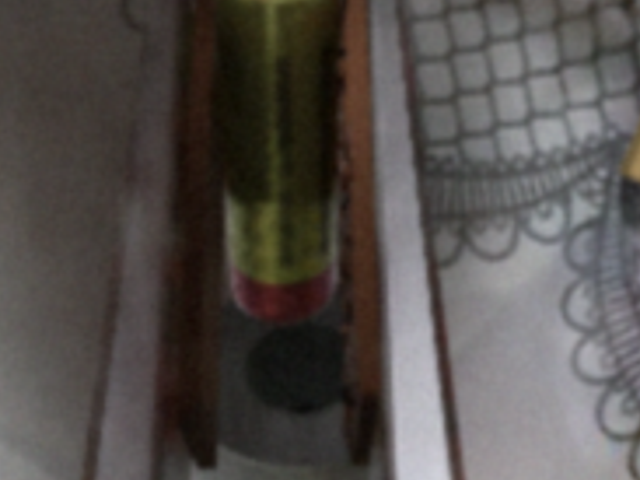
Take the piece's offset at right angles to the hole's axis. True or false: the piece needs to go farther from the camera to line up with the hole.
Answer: True

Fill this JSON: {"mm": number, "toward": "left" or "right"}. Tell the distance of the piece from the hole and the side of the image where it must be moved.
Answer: {"mm": 2, "toward": "right"}

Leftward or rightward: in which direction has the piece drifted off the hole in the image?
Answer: Leftward

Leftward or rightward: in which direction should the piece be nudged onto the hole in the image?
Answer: Rightward
